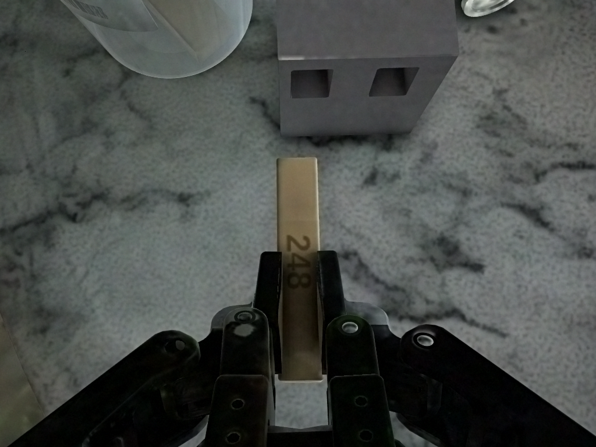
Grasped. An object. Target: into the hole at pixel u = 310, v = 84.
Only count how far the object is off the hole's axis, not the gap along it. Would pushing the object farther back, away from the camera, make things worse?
No
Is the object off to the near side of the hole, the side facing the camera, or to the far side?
near
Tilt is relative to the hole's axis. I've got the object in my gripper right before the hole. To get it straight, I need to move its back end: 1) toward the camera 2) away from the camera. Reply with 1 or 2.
2
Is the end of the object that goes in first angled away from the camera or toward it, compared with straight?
away
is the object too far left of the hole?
yes
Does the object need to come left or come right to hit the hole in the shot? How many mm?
Right, 6.5 mm
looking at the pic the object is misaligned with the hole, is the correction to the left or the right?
to the right
